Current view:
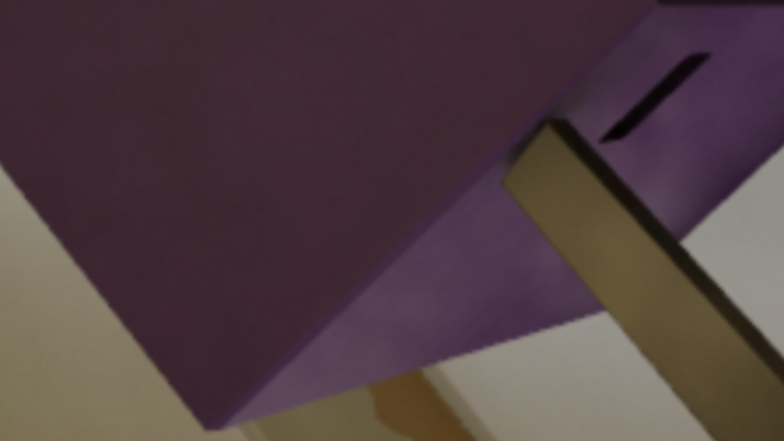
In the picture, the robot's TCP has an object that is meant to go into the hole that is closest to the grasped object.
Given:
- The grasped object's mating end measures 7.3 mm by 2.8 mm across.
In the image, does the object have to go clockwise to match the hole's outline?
Yes.

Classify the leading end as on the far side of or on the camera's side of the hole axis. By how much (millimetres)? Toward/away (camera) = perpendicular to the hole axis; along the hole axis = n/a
15.9 mm to the camera's side

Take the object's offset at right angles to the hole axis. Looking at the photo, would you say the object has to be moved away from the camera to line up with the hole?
Yes

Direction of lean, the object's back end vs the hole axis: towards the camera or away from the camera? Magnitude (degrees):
11° towards

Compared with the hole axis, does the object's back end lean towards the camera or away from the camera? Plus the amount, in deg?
11° towards

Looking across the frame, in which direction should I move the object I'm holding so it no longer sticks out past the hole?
To the right.

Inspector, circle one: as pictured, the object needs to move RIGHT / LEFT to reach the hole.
Right

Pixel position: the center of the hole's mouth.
(655,97)

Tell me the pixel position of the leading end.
(533,150)

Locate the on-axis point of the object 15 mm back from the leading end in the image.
(668,307)

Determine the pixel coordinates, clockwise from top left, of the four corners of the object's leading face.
(546,119), (569,118), (520,181), (496,183)

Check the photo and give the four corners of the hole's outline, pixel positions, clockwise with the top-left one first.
(595,143), (689,54), (714,52), (622,139)

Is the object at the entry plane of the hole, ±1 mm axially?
Yes

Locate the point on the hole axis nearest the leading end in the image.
(661,105)

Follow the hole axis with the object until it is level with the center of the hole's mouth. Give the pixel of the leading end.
(526,142)
